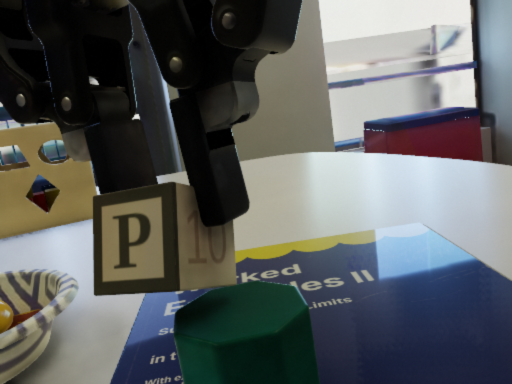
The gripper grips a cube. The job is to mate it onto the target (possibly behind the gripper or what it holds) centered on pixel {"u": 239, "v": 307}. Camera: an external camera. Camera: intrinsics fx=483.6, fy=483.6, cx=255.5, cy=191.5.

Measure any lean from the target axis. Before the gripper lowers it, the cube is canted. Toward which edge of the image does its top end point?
Right

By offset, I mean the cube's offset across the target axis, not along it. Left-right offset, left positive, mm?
19.2 mm

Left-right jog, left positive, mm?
-19.2 mm

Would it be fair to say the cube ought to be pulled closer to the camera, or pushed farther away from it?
pulled

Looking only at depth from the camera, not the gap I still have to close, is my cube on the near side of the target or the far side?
It's on the far side.

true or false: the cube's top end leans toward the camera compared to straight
false
